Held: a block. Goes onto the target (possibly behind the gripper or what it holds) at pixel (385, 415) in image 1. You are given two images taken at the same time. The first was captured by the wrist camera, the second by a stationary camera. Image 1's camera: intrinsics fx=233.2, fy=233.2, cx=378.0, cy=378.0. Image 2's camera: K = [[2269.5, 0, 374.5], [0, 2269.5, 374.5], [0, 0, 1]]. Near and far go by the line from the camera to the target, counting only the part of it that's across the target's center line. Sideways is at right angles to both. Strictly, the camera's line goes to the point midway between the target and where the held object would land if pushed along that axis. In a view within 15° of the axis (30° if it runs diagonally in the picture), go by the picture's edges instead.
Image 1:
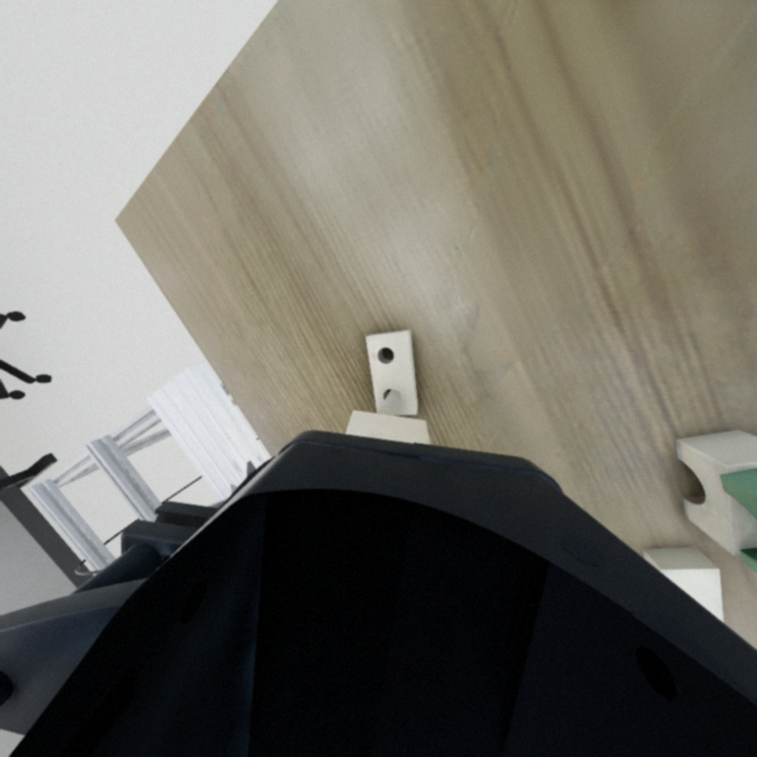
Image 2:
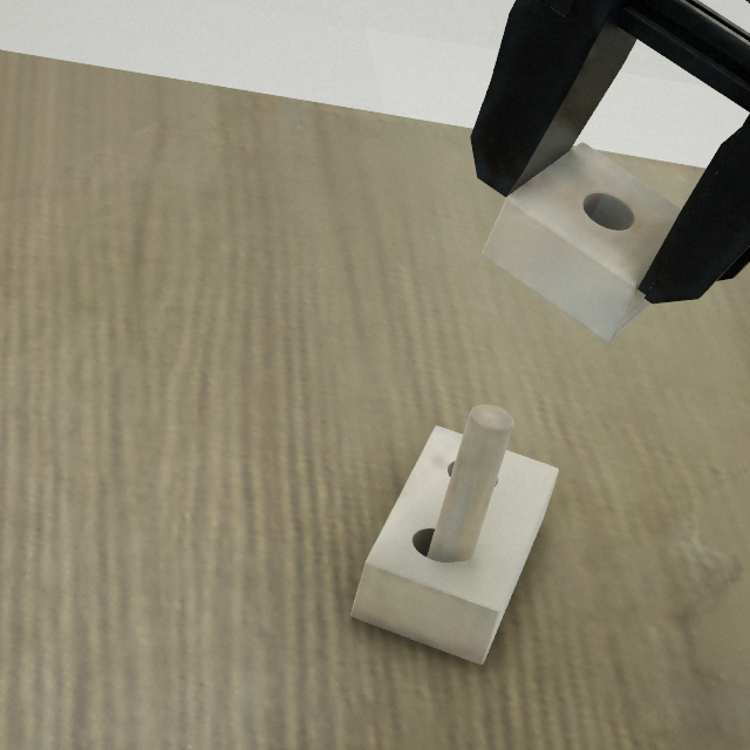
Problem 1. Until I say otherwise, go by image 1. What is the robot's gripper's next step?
Swing the block's rear end 11 degrees to the left and 5 degrees toward the viewer, pivoting on its leading end. Shift the block 5.1 mm to the left and 6.4 mm away from the viewer. Then guide it straight on.
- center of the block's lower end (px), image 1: (385, 443)
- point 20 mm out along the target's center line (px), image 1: (377, 431)
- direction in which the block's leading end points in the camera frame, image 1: [0.07, -0.41, 0.91]
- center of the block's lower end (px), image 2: (580, 268)
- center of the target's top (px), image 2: (492, 416)
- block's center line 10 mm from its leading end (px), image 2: (598, 230)
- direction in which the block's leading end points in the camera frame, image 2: [-0.30, 0.69, 0.66]
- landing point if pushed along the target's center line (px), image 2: (531, 421)
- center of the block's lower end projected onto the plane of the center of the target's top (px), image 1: (397, 409)
